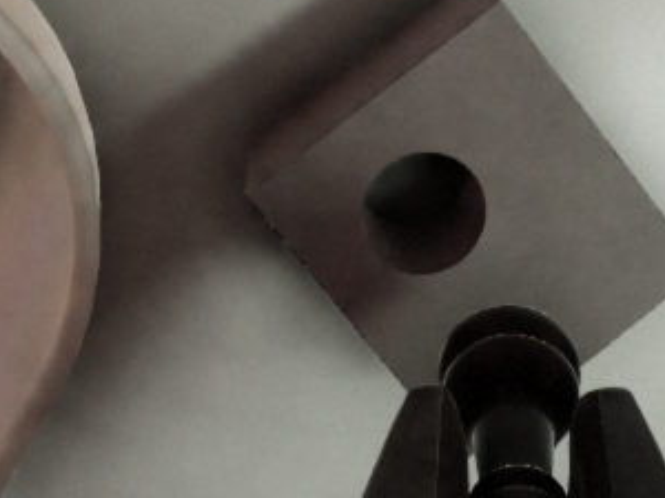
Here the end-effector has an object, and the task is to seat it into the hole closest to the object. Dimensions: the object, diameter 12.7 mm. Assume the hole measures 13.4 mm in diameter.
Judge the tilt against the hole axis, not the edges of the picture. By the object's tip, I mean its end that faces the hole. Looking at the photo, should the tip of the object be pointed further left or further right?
It should be pointed further left.

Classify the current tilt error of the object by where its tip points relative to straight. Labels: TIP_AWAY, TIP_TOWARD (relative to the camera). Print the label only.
TIP_TOWARD

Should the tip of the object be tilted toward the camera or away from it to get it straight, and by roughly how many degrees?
Away from the camera, 7.8°

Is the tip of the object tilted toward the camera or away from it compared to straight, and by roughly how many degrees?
Toward the camera, 7.8°

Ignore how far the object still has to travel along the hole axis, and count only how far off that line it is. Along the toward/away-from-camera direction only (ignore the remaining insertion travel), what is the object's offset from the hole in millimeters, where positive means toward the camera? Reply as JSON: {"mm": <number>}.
{"mm": -8.1}

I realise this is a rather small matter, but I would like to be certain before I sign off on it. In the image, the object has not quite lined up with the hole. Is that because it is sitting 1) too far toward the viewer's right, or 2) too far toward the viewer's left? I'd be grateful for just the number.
1

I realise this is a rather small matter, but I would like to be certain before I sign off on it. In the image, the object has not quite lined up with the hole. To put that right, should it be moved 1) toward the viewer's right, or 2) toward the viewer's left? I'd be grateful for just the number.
2
